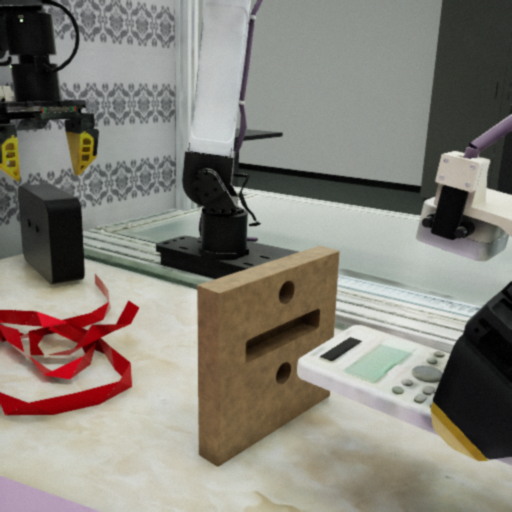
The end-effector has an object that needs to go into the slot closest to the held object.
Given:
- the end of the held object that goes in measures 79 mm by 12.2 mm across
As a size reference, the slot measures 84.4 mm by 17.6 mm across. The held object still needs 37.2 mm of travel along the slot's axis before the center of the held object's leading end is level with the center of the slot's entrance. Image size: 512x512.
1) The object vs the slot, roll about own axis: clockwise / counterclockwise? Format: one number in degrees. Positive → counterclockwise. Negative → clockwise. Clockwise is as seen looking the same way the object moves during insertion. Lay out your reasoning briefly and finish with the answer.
Across its leading end, its midline runs from [325, 355] to [326, 340]
Matched to the slot, that would run from [325, 355] to [326, 340]
So it's rolled about 0°
=> 0
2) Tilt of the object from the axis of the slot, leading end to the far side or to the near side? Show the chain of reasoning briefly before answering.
Leading end at [326, 347]
50 mm back along its center line: [392, 371]
If it were straight, that would be at [389, 372]
The difference has a component of 1.8 px to the far side
At about 0.67 px/mm, that's 1.8 / 0.67 = 2.7 mm
Its tail end leans asin(2.7 / 50) = 3° that way, so its leading end points to the near side
=> near side
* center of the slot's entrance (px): [285, 333]
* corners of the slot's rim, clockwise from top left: [245, 340], [320, 307], [319, 328], [245, 364]
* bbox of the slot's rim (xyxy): [245, 307, 320, 364]
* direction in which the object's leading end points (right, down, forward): [-0.77, -0.21, 0.60]
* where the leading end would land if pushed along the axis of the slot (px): [284, 331]
